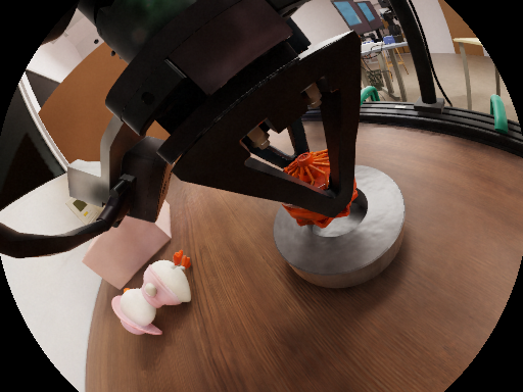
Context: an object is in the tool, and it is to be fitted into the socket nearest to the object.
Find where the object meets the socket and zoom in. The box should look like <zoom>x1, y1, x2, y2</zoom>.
<zoom>250, 130, 410, 290</zoom>
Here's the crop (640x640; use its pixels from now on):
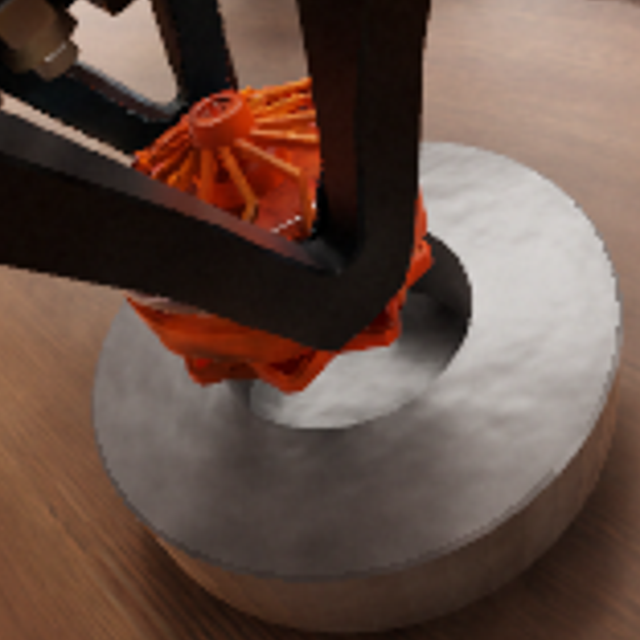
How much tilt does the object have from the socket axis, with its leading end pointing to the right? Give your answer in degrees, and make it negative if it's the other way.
-1
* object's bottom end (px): [290, 281]
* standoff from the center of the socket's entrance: 19.3 mm
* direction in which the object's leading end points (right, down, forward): [0.48, 0.71, 0.52]
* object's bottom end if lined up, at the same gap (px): [312, 243]
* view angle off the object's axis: 49°
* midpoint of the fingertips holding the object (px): [279, 224]
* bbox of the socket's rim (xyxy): [215, 220, 471, 427]
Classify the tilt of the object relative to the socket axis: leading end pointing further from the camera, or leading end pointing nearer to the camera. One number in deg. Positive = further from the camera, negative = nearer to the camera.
-1
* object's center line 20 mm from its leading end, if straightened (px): [250, 194]
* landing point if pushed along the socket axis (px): [319, 350]
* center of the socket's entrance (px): [339, 313]
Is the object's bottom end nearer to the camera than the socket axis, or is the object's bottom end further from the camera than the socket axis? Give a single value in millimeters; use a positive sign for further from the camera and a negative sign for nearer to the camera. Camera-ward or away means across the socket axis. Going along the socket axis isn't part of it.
-7.0
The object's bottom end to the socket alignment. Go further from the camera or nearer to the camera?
further
